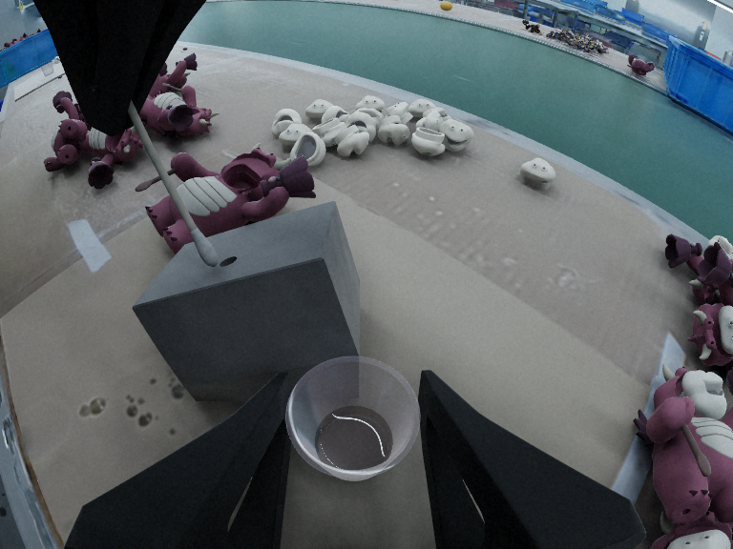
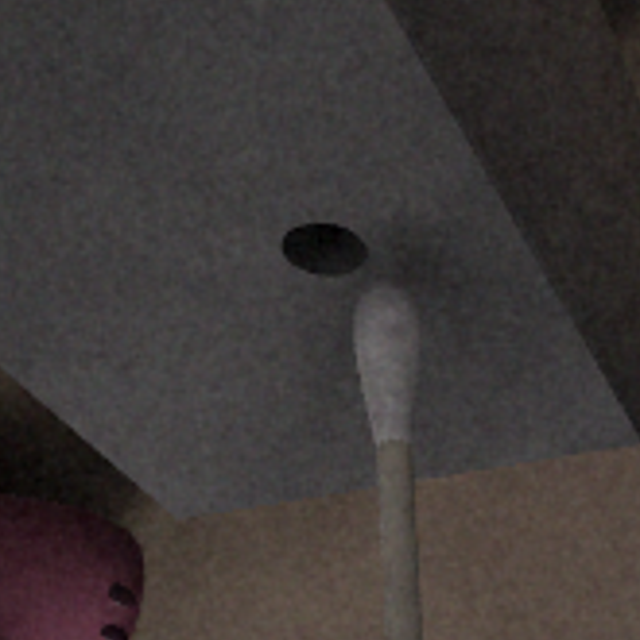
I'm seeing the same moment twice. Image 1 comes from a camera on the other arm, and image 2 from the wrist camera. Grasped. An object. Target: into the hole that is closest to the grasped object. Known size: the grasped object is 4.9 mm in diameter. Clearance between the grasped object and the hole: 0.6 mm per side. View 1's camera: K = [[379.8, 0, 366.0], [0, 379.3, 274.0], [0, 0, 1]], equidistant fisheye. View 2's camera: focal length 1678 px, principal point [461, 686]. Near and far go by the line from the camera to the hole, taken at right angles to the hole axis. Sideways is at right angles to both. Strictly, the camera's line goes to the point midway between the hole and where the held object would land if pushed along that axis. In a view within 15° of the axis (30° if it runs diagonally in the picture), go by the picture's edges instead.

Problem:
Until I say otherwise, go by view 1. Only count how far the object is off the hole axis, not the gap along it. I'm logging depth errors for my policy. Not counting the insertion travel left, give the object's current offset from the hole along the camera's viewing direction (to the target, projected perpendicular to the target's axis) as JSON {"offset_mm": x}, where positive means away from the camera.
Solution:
{"offset_mm": -1.5}

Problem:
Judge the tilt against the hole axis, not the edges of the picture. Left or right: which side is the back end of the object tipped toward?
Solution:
Left

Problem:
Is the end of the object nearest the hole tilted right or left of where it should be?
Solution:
right

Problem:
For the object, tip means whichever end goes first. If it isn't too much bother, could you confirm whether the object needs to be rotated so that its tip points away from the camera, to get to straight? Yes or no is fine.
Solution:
No

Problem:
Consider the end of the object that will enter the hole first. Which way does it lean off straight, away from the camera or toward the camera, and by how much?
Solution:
Away from the camera, 3°

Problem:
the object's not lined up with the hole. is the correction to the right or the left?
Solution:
to the right
